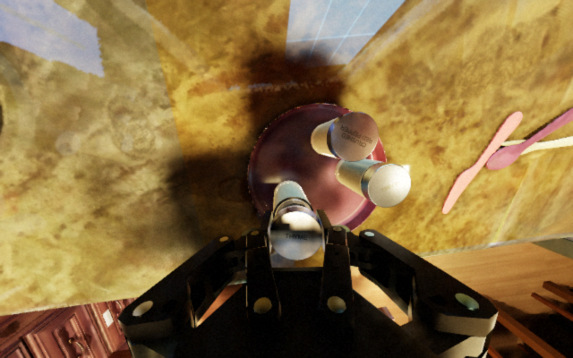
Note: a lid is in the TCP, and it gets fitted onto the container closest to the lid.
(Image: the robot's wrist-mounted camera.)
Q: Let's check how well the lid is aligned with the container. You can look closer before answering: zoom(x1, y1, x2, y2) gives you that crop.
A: zoom(250, 170, 350, 270)
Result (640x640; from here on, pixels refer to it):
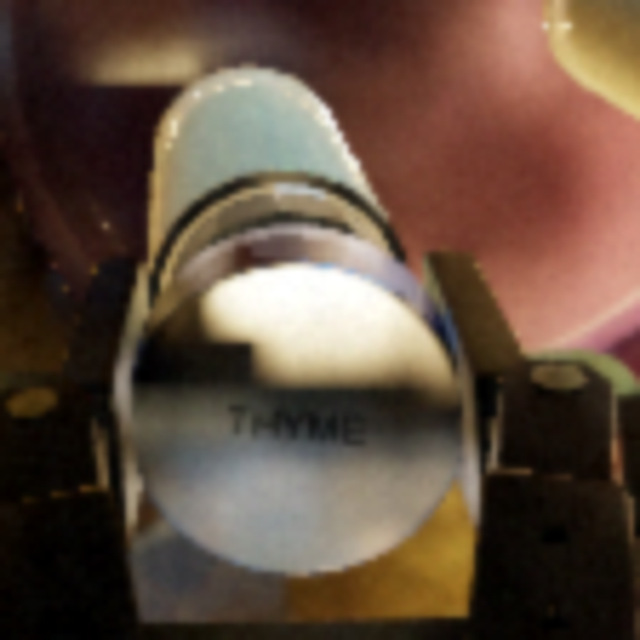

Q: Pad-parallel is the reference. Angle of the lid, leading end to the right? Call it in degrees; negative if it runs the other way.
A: 0.2

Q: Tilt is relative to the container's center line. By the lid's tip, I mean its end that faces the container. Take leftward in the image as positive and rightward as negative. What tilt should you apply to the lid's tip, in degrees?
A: 4.9°

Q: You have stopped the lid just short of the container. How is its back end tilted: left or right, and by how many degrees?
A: Left, 4.9°

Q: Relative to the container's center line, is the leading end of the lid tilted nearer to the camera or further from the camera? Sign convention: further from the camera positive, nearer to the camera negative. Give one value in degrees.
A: 2.1
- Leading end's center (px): (293, 375)
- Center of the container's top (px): (286, 326)
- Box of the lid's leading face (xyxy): [135, 224, 452, 517]
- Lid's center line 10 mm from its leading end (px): (295, 413)
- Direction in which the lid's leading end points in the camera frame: [0.03, -0.19, 0.98]
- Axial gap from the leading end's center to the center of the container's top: 1.78 cm
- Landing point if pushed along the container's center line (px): (280, 317)
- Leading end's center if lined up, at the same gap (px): (299, 385)
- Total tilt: 5.4°
